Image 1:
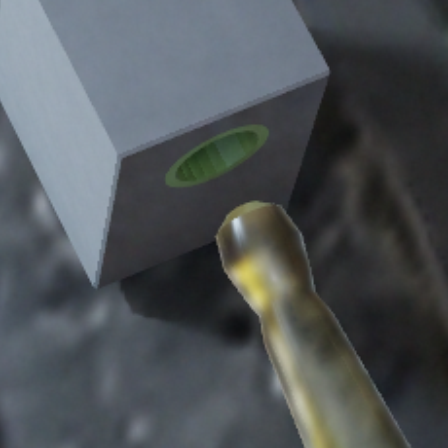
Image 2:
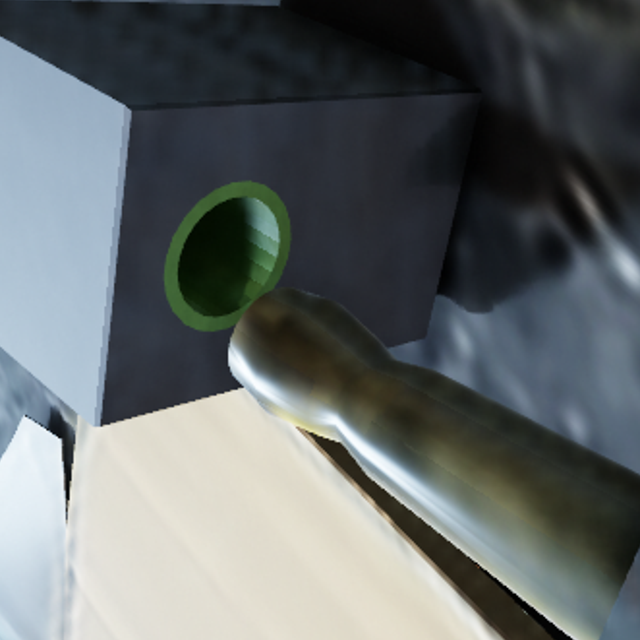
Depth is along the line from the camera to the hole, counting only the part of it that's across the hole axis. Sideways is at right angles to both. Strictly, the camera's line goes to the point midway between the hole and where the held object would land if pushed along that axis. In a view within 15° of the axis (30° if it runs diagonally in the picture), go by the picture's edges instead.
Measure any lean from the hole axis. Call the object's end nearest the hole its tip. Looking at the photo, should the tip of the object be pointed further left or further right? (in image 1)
It should be pointed further left.
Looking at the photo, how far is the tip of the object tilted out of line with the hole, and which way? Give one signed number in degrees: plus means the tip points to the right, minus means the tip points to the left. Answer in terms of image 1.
3°
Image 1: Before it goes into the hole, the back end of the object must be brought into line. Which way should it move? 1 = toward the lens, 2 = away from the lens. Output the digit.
1
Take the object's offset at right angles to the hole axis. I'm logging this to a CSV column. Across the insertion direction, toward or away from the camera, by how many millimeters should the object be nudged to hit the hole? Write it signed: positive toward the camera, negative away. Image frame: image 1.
-5.0
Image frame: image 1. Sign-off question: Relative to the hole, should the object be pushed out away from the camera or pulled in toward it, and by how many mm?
Out away from the camera, 5.0 mm
